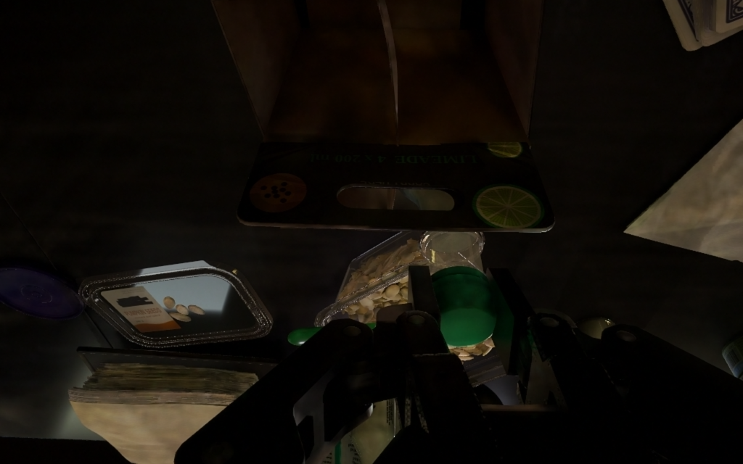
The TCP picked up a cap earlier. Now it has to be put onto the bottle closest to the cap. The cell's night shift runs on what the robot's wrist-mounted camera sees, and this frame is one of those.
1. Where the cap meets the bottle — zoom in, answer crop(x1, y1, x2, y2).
crop(380, 240, 490, 350)
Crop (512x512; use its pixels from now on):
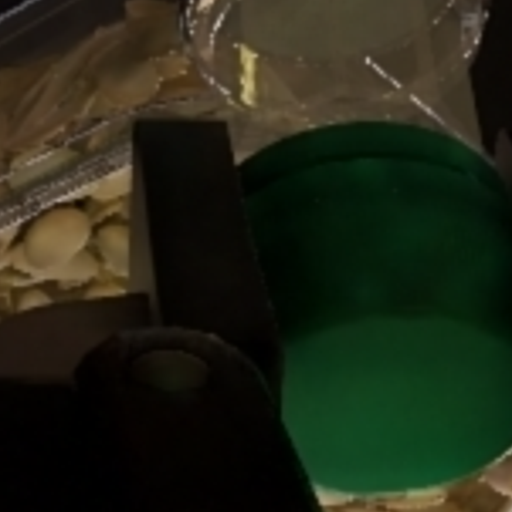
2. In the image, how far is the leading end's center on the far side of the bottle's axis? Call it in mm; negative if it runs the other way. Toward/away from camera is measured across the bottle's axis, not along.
1.9
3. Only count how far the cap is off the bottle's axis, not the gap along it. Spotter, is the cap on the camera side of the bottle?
No
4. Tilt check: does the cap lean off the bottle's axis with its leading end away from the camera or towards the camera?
Away
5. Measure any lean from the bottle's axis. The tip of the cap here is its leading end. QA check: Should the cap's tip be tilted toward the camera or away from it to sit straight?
The tip should be tilted 3.5° toward the camera.
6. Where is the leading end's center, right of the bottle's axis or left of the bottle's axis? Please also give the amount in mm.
Left, 0.4 mm
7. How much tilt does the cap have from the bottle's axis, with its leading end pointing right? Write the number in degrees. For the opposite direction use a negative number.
-1.3
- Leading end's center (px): [354, 224]
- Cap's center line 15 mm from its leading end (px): [378, 374]
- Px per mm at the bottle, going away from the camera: 7.5
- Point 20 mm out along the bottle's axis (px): [379, 374]
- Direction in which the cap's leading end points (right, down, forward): [0.02, -0.67, 0.74]
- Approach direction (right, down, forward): [0.03, -0.72, 0.70]
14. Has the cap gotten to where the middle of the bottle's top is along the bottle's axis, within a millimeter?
No
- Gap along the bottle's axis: 4.5 mm
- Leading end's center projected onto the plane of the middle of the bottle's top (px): [348, 181]
